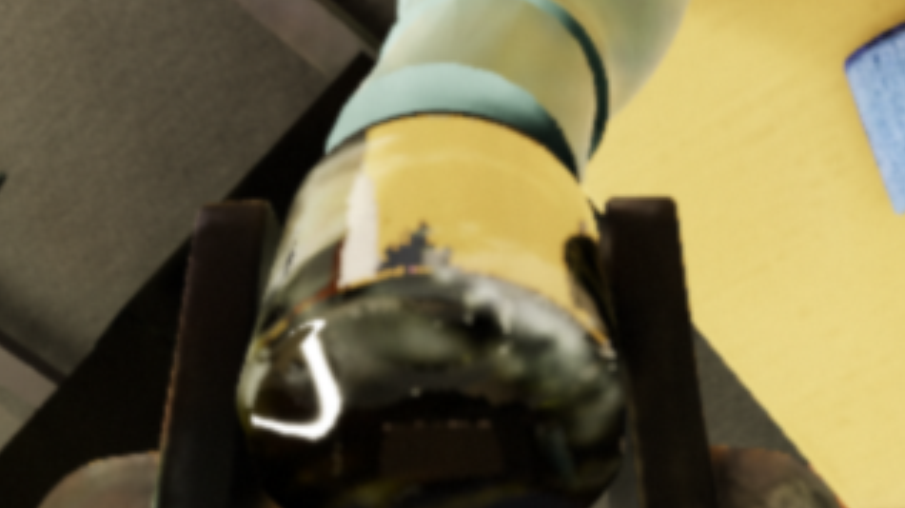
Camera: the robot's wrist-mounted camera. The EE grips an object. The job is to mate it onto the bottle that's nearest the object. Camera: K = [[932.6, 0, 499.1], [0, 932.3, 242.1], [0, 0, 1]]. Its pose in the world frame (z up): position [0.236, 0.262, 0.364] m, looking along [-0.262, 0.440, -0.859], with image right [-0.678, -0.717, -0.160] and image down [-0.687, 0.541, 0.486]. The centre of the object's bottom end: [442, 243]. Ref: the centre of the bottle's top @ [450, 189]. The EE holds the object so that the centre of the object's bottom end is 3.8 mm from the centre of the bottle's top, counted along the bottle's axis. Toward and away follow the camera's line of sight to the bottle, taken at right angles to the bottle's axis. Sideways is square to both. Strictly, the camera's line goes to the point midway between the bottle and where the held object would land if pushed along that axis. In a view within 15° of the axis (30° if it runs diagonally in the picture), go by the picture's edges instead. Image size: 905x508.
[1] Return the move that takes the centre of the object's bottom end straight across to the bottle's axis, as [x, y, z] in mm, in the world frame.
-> [3.8, -4.1, 0.0]
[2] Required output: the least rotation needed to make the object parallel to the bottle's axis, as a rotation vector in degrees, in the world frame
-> [-5, 12, 0]
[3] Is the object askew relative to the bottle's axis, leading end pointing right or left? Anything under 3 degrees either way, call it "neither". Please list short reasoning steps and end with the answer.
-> Leading end at [442, 243]
30 mm back along its center line: [441, 419]
If it were straight, that would be at [375, 396]
The difference has a component of 69.6 px right
At about 10.48 px/mm, that's 69.6 / 10.48 = 6.6 mm
Its rear end leans asin(6.6 / 30) = 13° that way, so its leading end points left
Answer: Left
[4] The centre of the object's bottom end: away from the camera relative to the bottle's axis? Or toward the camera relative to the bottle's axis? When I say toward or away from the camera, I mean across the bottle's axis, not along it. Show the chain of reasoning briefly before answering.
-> Leading end at [442, 243], bottle at [450, 189]
Gap along the axis ≈ 3.8 mm
Pushed straight on, it lands at [448, 228]
Its miss has a component of 36.4 px away from the camera
Scale that way ≈ 6.96 px/mm
Offset = 36.4 / 6.96 = 5.2 mm
Answer: Away
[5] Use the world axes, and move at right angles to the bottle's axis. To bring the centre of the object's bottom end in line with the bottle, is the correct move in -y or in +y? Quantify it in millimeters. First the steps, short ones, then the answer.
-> Move right ≈ -1.8 mm, along [-0.92, -0.40, 0.00]
Move away from the camera ≈ -5.2 mm, along [-0.40, 0.92, 0.00]
y: -1.8 × -0.4 + -5.2 × 0.92 = -4.1 mm
Answer: -y, 4.1 mm
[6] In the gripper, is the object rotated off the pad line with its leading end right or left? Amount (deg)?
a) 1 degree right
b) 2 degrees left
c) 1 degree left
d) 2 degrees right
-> b
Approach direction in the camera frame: [0.16, -0.49, 0.86]
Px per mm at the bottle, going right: 8.2
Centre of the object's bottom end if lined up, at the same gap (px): [444, 202]
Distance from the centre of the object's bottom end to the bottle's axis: 5.5 mm
